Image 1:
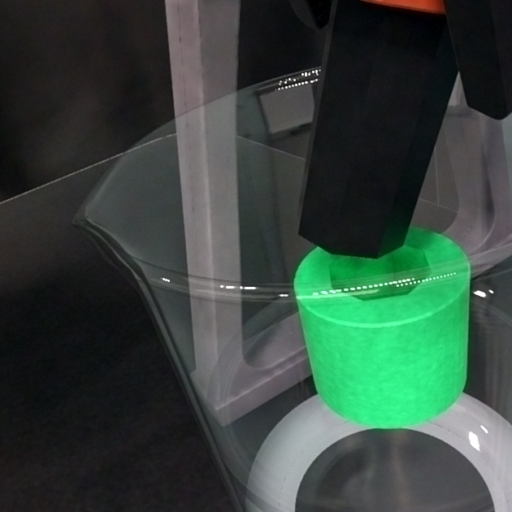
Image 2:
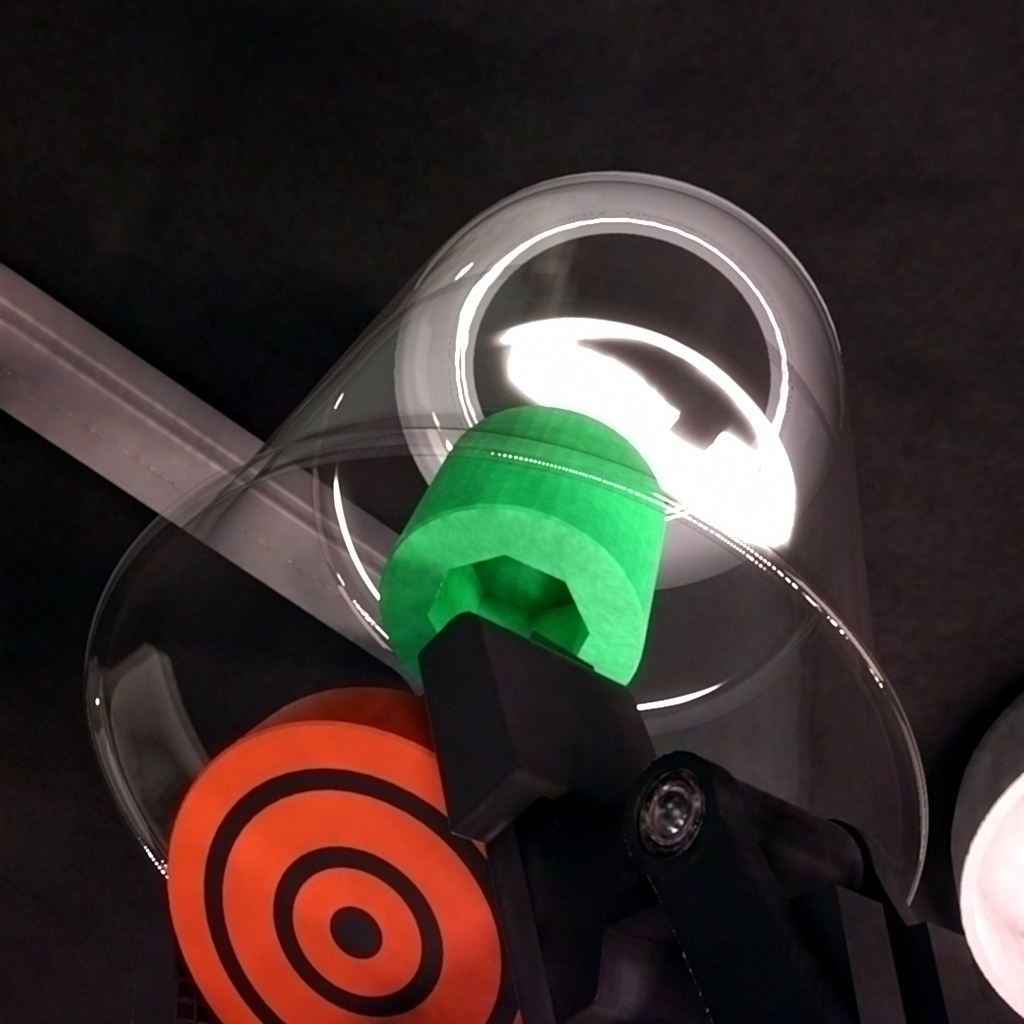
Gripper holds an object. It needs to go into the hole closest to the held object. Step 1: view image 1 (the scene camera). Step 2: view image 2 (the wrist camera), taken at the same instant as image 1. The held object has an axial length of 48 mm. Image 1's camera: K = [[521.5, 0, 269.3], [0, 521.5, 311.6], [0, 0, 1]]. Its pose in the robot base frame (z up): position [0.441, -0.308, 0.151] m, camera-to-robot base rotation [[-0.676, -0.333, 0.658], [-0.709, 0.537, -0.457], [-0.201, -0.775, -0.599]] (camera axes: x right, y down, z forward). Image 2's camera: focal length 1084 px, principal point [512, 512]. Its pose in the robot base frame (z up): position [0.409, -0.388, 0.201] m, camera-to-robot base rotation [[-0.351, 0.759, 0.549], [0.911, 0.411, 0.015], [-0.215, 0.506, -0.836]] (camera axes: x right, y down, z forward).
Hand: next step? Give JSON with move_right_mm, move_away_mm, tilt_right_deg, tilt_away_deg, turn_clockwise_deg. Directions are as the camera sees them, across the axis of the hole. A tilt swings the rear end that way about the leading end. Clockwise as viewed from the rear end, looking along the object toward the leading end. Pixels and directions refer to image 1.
{"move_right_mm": 5.1, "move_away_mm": 4.3, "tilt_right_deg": -18, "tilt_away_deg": -1, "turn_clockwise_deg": 0}
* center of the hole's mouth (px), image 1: [378, 269]
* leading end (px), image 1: [348, 230]
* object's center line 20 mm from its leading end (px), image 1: [372, 127]
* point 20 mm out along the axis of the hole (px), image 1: [370, 182]
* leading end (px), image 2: [530, 711]
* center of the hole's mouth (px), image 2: [507, 624]
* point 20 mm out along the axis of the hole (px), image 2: [470, 723]
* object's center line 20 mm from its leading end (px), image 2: [473, 783]
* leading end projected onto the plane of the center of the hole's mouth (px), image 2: [549, 648]
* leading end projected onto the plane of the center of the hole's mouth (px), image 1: [355, 283]
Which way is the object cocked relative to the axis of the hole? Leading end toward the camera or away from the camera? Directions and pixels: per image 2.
away
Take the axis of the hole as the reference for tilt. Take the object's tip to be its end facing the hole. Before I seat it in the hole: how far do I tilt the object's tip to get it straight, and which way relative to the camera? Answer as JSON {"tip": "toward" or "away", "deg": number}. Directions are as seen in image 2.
{"tip": "toward", "deg": 15}
